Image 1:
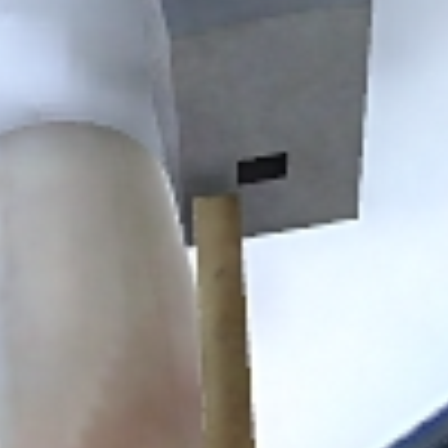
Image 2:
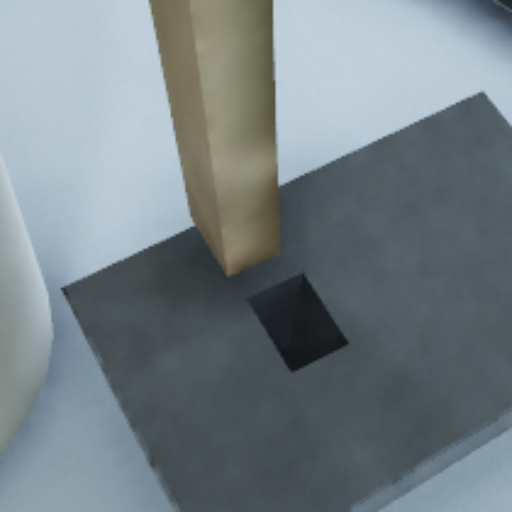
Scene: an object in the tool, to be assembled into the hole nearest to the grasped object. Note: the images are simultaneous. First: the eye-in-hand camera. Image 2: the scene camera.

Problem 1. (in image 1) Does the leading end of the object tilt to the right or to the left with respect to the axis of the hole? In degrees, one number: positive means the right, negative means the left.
+8

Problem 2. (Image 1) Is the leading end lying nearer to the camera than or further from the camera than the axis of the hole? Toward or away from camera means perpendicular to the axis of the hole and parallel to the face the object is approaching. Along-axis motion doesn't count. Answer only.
Further

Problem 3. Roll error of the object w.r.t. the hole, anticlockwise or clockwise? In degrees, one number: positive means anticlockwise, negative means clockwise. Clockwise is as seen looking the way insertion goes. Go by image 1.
-1
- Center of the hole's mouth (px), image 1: (262, 169)
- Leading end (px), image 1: (216, 205)
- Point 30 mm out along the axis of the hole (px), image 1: (295, 291)
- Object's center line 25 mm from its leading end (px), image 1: (222, 311)
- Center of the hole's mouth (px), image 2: (297, 321)
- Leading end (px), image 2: (234, 235)
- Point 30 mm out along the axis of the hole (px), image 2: (328, 171)
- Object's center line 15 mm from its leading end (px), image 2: (224, 139)
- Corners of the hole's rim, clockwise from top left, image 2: (246, 298), (302, 270), (349, 344), (292, 375)
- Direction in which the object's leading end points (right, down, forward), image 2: [-0.01, 0.52, 0.86]
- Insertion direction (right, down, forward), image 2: [-0.08, 0.41, 0.91]
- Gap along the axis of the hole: 5 mm
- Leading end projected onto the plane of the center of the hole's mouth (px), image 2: (234, 257)
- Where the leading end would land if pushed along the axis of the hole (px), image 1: (211, 185)
